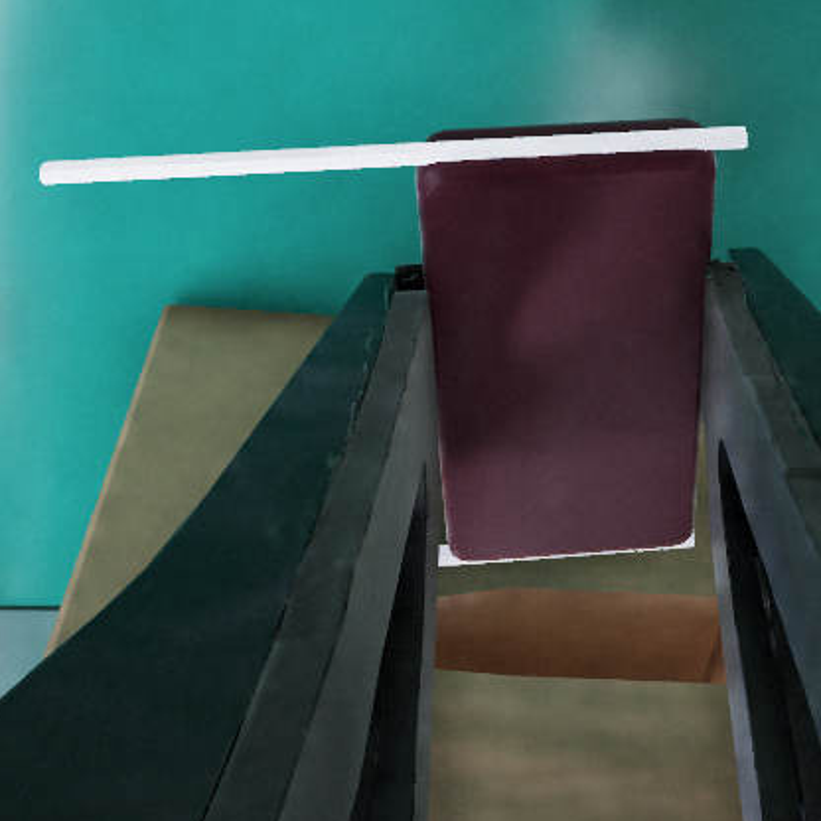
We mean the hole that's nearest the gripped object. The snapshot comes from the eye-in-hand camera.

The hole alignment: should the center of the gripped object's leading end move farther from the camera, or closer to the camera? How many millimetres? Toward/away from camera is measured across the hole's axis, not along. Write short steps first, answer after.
Leading end at (439, 558), hole at (496, 629)
Gap along the axis ≈ 11.7 mm
Pushed straight in, it lands at (428, 639)
Its miss has a component of 21.0 px closer to the camera
Scale that way ≈ 10.82 px/mm
Offset = 21.0 / 10.82 = 1.9 mm
Final answer: 1.9 mm farther

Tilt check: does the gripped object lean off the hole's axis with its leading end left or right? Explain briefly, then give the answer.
Leading end at (439, 558)
30 mm back along its center line: (416, 289)
If it were straight, that would be at (476, 307)
The difference has a component of 62.3 px left
At about 13.04 px/mm, that's 62.3 / 13.04 = 4.8 mm
Its rear end leans asin(4.8 / 30) = 9° that way, so its leading end points right
Final answer: right

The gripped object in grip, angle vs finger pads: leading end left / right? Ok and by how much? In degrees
0 degrees

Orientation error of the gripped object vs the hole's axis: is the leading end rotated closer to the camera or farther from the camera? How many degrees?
2 degrees closer
